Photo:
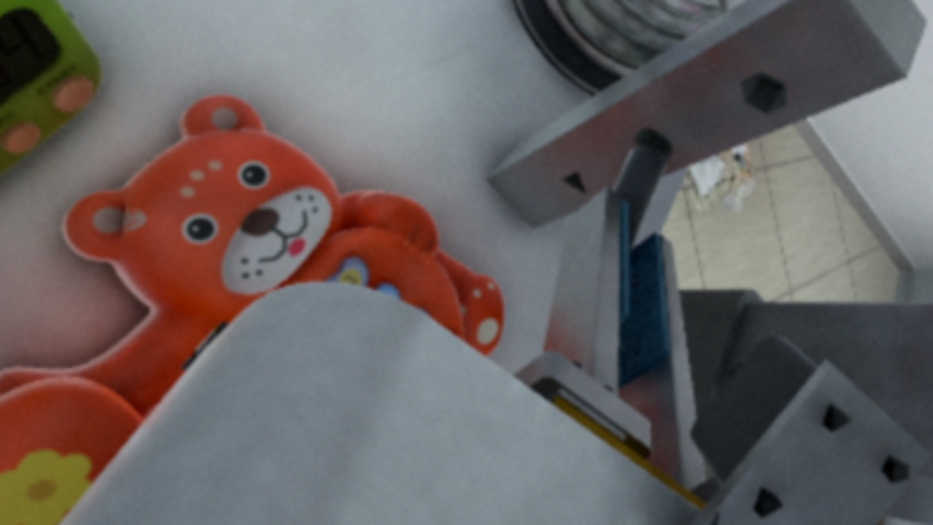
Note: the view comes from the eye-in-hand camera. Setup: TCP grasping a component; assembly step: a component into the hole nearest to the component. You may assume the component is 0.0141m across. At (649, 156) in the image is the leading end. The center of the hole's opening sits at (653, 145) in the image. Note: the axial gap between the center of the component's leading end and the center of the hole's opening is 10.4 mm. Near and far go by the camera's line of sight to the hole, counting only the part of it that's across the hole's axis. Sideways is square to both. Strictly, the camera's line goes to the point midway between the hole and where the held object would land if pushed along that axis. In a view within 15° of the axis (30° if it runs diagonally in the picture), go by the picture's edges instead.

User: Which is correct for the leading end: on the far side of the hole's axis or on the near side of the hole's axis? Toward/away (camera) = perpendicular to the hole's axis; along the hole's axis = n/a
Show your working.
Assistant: Leading end at (649, 156), hole at (653, 145)
Gap along the axis ≈ 10.4 mm
Pushed straight in, it lands at (662, 139)
Its miss has a component of 10.2 px to the near side
Scale that way ≈ 1.71 px/mm
Offset = 10.2 / 1.71 = 6.0 mm
=> Near side
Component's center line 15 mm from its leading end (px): (636, 186)
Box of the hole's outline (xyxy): [634, 128, 672, 161]
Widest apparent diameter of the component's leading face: 36 px
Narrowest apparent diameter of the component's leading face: 22 px
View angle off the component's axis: 52°
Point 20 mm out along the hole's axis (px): (628, 178)
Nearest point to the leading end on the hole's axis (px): (640, 162)
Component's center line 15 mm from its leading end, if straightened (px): (630, 182)
